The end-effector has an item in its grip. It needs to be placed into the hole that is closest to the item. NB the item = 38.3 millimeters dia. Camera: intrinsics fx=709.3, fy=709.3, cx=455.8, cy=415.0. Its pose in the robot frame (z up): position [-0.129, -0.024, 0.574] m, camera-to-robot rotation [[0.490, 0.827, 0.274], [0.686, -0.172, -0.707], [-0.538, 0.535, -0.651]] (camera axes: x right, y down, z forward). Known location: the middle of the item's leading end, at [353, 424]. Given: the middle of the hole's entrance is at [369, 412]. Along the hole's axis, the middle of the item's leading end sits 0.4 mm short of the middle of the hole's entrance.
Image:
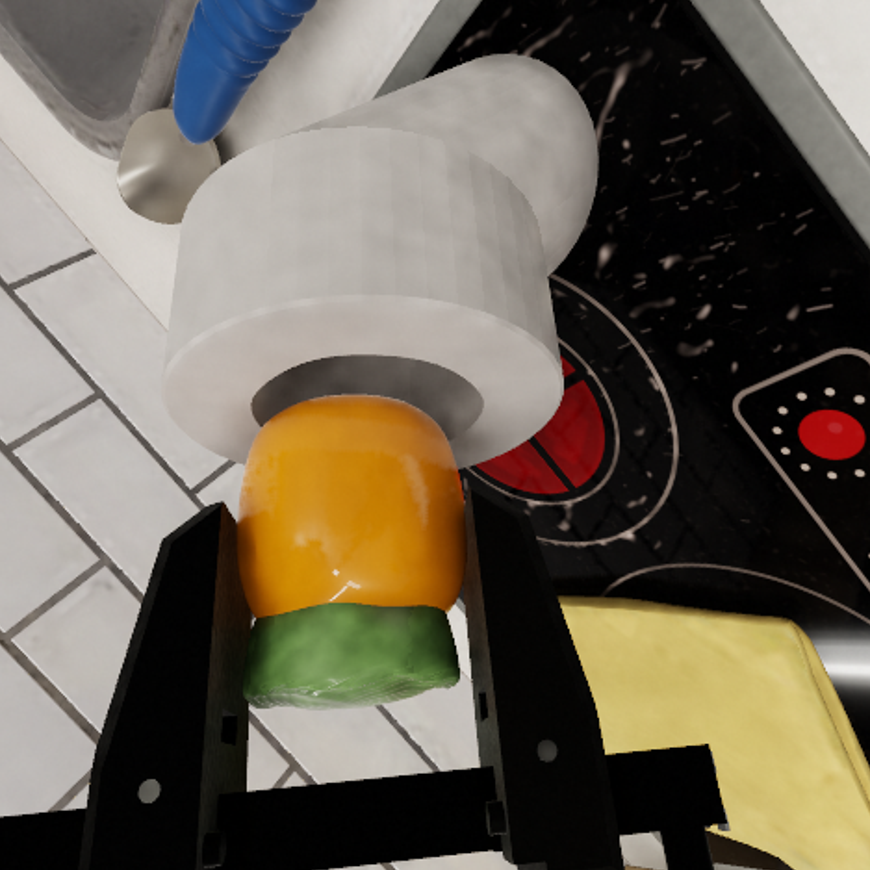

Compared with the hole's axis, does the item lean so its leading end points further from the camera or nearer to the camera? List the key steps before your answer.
If it were straight, the item would be seen about 64° from end-on
It's seen about 66° from end-on
Its rear end leans 66 - 64 = 2° further from the camera, so its leading end points nearer to the camera
Answer: Nearer
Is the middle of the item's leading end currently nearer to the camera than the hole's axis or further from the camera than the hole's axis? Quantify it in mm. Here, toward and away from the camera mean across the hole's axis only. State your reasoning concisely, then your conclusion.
Leading end at [353, 424], hole at [369, 412]
Gap along the axis ≈ 0.4 mm
Pushed straight in, it lands at [353, 423]
Its miss has a component of 9.9 px further from the camera
Scale that way ≈ 2.44 px/mm
Offset = 9.9 / 2.44 = 4.1 mm
Answer: Further, 4.1 mm
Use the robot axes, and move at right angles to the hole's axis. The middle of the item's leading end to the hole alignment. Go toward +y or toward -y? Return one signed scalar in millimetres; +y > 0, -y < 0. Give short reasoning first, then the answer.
Move to the right ≈ 2.9 mm, along [0.51, 0.59, -0.63]
Move further from the camera ≈ -4.1 mm, along [0.56, -0.78, -0.28]
y: 2.9 × 0.59 + -4.1 × -0.78 = 4.9 mm
Answer: 4.9
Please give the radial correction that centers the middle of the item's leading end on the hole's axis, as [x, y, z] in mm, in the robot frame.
[-0.8, 4.9, -0.7]
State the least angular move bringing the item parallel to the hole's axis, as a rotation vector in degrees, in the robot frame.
[-1, -1, 1]
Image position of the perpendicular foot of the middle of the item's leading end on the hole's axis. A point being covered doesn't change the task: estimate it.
[369, 414]
